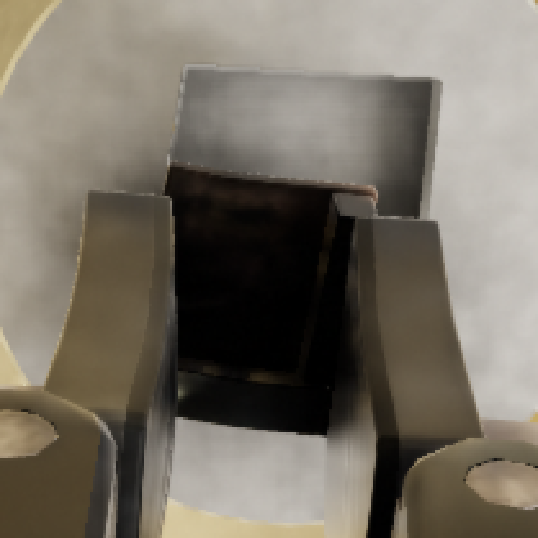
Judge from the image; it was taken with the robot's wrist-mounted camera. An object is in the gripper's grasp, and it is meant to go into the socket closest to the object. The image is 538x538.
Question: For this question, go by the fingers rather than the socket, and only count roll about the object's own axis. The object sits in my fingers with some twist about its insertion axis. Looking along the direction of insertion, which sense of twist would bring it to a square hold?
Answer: Counterclockwise
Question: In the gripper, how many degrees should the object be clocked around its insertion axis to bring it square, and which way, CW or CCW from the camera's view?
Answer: 5° CCW
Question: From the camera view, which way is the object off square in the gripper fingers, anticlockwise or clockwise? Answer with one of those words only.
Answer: clockwise
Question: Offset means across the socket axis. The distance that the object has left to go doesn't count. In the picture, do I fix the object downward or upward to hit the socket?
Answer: Fix it upward in the picture.
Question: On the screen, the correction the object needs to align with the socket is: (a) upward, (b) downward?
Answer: (a) upward
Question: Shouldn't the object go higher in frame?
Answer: Yes
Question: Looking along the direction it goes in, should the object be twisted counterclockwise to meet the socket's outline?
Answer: Yes.
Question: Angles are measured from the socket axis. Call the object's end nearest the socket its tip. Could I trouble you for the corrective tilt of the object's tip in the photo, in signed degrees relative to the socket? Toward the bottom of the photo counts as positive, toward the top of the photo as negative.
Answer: +12°
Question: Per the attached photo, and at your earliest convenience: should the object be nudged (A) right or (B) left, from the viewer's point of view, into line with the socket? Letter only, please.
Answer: A
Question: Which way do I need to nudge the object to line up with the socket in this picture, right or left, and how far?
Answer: Right, 4.0 mm
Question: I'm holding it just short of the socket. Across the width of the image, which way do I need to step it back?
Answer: To the right.
